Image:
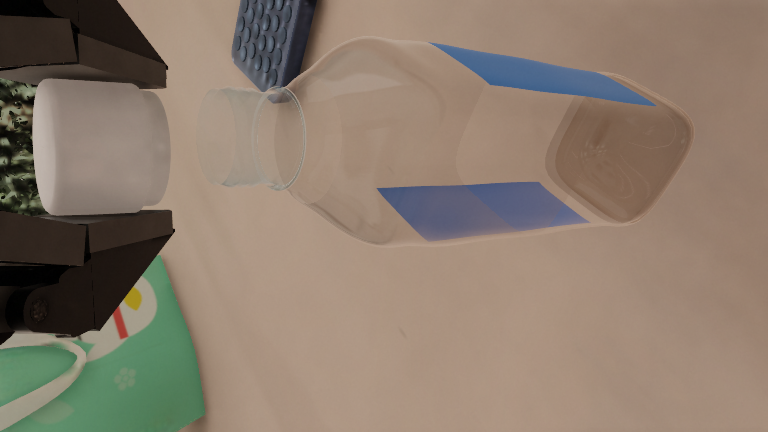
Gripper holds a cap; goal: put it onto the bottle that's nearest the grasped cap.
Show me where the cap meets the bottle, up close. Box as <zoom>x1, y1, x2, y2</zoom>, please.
<zoom>0, 20, 310, 330</zoom>
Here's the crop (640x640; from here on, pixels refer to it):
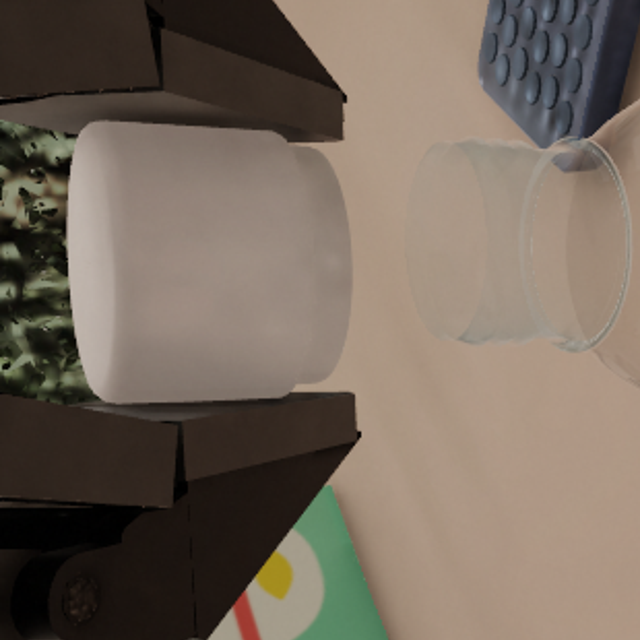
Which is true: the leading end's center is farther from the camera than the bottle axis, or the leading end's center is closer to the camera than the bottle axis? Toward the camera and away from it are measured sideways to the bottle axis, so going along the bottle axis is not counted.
Farther
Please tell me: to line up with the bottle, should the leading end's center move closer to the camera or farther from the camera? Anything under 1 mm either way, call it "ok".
Closer
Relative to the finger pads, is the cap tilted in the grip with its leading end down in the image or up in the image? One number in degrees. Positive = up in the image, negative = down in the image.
-0.5
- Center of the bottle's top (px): [459, 242]
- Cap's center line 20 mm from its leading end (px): [133, 263]
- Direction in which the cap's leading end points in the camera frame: [0.78, -0.06, 0.62]
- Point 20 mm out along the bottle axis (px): [298, 239]
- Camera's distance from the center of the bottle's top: 16.4 cm
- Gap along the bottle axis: 16 mm
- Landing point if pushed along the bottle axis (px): [438, 267]
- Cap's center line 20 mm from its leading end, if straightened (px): [134, 264]
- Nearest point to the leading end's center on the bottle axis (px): [331, 239]
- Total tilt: 0.8°
